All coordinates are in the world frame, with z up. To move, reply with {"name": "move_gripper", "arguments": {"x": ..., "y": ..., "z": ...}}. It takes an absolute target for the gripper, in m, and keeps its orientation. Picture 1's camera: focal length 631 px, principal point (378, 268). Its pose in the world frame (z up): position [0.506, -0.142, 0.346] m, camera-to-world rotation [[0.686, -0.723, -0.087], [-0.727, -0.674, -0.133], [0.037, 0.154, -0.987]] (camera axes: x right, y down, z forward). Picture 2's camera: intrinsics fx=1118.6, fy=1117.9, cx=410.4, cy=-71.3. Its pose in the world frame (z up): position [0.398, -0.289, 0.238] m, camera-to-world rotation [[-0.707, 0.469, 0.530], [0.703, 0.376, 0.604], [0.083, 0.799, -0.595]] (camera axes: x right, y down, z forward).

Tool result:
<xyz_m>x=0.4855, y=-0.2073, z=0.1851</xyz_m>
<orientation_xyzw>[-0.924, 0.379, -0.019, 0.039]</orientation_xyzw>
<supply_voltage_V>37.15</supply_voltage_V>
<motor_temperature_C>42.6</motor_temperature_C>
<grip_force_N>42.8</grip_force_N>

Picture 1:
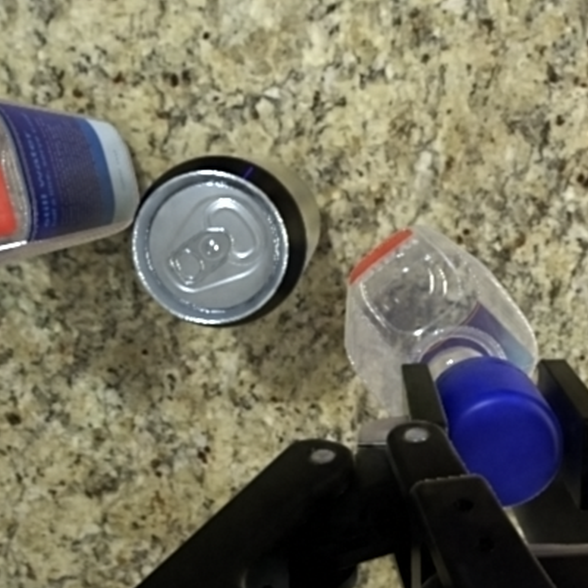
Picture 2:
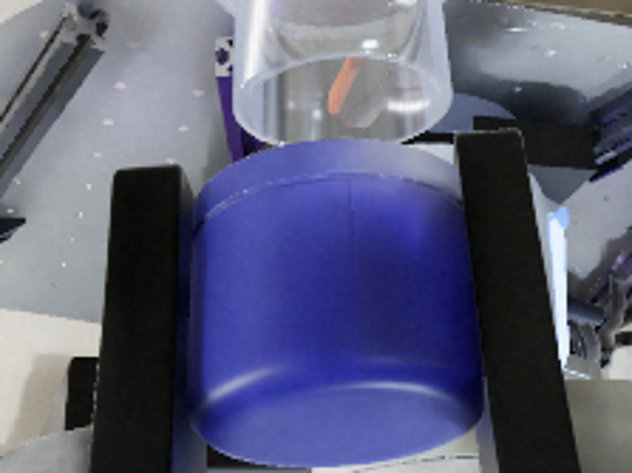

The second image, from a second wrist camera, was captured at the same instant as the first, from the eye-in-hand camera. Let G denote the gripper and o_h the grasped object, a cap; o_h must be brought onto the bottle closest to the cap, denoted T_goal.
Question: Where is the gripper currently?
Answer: x=0.4855, y=-0.2073, z=0.1851

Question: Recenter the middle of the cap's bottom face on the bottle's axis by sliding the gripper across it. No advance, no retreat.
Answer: {"name": "move_gripper", "arguments": {"x": 0.4835, "y": -0.2071, "z": 0.1851}}

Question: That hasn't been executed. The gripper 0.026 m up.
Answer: {"name": "move_gripper", "arguments": {"x": 0.4855, "y": -0.2073, "z": 0.2111}}
